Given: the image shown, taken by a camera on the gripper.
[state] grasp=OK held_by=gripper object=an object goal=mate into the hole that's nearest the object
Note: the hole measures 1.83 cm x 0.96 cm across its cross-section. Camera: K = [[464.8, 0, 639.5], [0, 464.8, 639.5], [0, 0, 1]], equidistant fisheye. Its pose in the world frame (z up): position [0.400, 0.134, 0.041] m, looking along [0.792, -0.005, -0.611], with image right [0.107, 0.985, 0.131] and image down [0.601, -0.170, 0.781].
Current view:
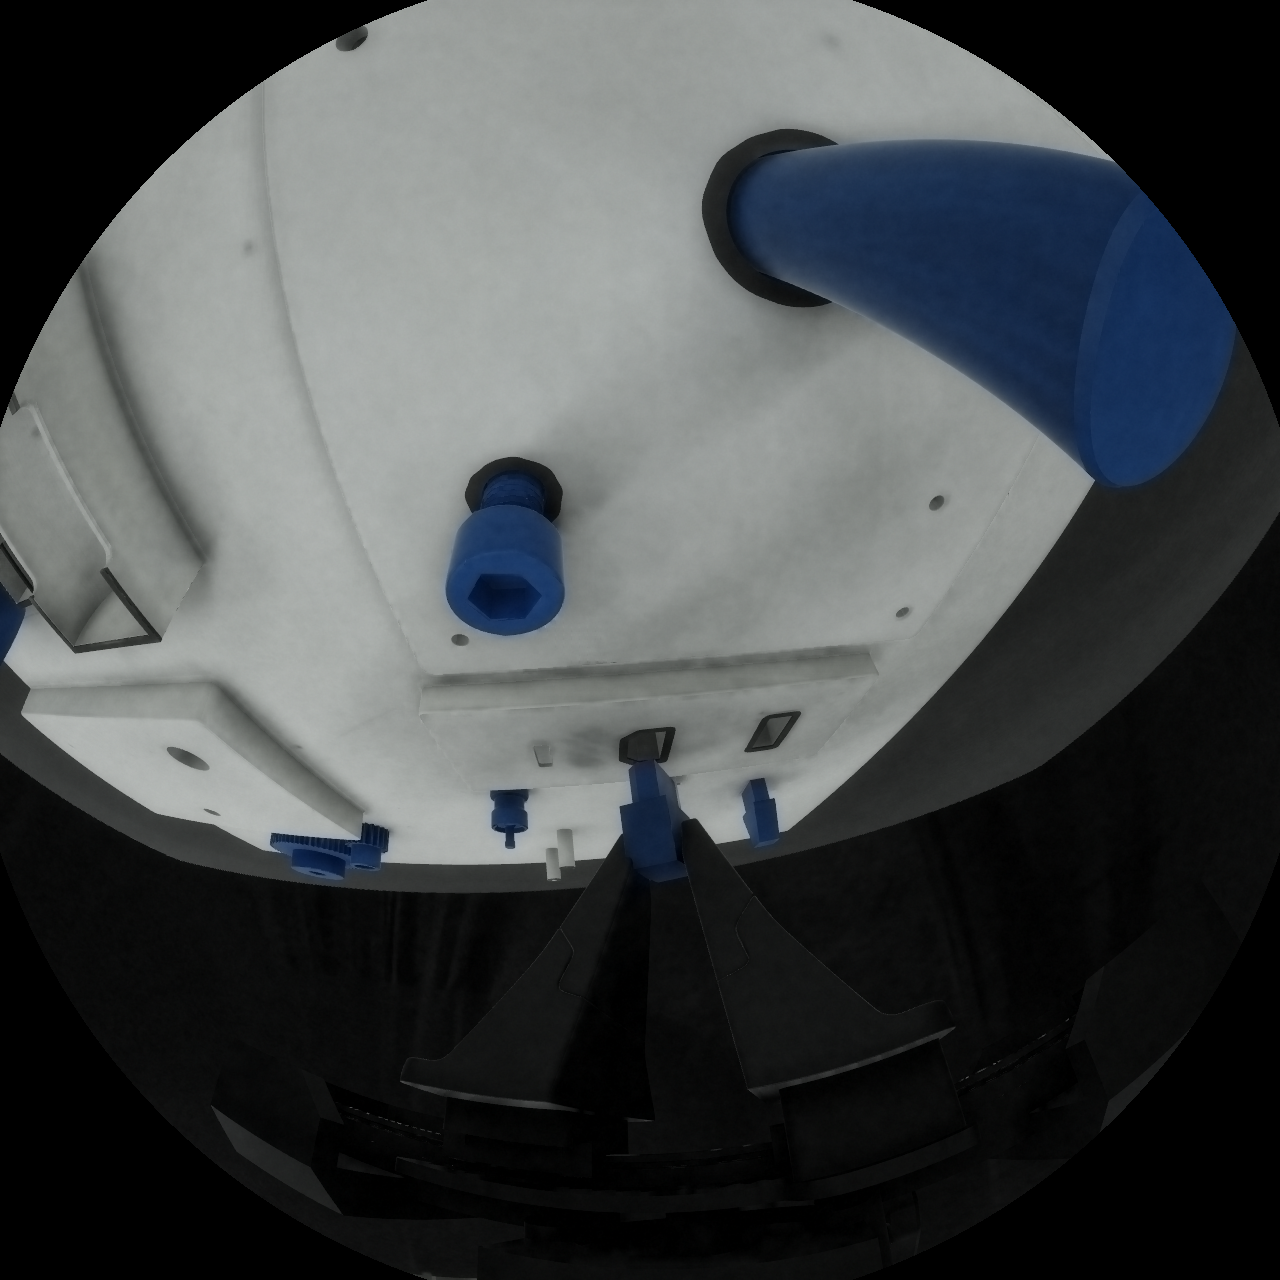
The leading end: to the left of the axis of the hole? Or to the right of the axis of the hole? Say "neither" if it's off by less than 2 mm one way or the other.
neither
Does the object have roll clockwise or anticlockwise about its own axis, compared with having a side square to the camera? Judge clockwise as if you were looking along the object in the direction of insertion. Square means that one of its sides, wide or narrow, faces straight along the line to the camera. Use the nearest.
Anticlockwise
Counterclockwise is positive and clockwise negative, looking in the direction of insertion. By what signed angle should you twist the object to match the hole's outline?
-22°
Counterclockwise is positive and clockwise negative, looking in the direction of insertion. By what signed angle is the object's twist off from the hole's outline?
+22°
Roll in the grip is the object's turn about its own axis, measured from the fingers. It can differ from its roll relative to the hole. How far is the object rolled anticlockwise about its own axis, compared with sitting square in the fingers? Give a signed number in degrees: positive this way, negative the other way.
7
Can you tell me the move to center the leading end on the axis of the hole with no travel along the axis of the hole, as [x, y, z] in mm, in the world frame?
[-1.7, -0.2, 0.0]
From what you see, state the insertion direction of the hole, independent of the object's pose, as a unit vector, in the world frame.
[0.00, 0.00, -1.00]
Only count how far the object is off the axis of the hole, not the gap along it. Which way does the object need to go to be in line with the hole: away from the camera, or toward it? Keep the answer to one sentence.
It needs to go toward the camera.
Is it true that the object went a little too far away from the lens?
Yes
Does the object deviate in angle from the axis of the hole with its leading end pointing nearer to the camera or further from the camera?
Further
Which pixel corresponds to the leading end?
(650, 774)
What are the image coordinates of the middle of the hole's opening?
(645, 748)
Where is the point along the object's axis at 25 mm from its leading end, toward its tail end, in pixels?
(664, 863)
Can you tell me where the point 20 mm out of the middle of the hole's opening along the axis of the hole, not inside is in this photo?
(656, 818)
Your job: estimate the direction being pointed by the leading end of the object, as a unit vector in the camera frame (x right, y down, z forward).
[-0.13, -0.75, 0.65]
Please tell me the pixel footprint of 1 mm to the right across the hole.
3.7
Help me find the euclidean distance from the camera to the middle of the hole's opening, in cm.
12.7 cm
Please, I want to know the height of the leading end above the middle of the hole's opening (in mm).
7.1 mm
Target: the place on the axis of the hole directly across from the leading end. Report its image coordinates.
(649, 772)
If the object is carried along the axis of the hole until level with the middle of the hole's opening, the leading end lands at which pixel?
(647, 750)
